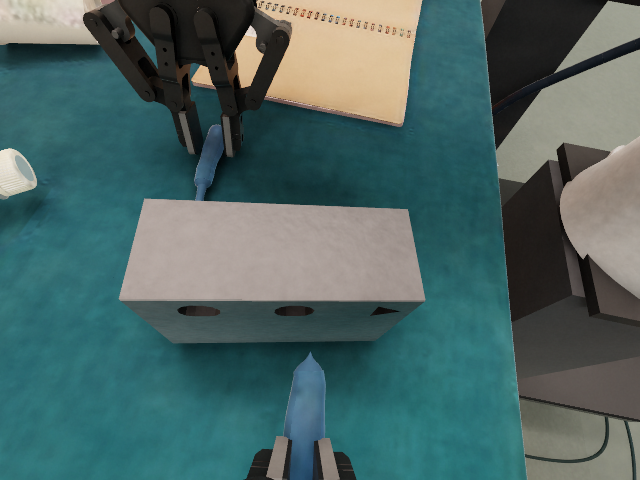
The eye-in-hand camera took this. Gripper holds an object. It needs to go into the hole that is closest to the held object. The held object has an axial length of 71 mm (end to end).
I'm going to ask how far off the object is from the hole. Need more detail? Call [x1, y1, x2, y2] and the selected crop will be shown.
[140, 200, 420, 480]
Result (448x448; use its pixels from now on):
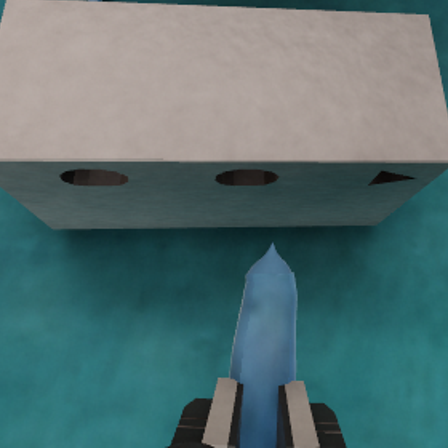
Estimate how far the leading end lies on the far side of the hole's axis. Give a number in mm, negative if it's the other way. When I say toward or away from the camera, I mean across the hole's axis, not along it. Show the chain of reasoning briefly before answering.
Leading end at (273, 241), hole at (247, 178)
Gap along the axis ≈ 18.3 mm
Pushed straight in, it lands at (271, 178)
Its miss has a component of 0.4 px farther from the camera
Scale that way ≈ 0.97 px/mm
Offset = 0.4 / 0.97 = 0.4 mm
Answer: 0.4
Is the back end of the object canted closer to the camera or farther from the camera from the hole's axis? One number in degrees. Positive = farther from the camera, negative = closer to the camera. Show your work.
If it were straight, the object would be seen about 80° from end-on
It's seen about 87° from end-on
Its back end leans 87 - 80 = 7° farther from the camera, so its leading end points closer to the camera
Answer: 7
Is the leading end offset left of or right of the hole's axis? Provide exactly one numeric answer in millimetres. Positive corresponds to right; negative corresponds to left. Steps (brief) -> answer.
Leading end at (273, 241), hole at (247, 178)
Gap along the axis ≈ 18.3 mm
Pushed straight in, it lands at (271, 178)
Its miss has a component of 24.3 px right
Scale that way ≈ 3.36 px/mm
Offset = 24.3 / 3.36 = 7.2 mm
Answer: 7.2
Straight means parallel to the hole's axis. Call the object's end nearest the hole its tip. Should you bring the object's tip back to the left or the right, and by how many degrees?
The left, 6°
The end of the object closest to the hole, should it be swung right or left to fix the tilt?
It should be swung left.
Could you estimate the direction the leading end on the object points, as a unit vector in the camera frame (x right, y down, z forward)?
[0.07, -0.93, 0.37]
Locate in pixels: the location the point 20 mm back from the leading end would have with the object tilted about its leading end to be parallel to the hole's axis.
(274, 320)
